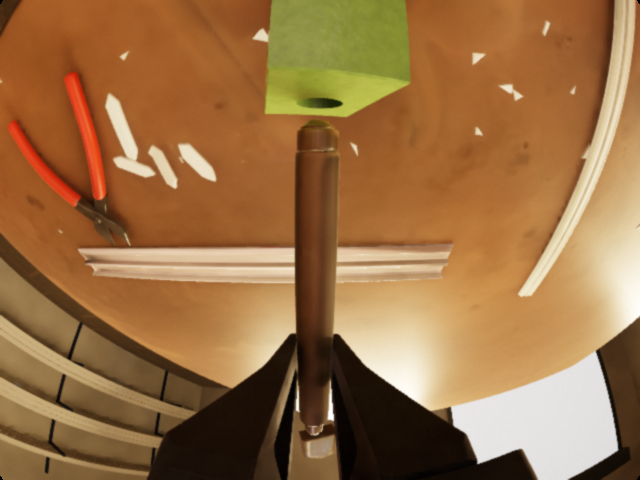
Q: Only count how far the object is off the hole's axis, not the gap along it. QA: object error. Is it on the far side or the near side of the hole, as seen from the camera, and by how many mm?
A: Near side, 5 mm
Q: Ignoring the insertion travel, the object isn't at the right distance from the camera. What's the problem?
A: It's too close to the camera.
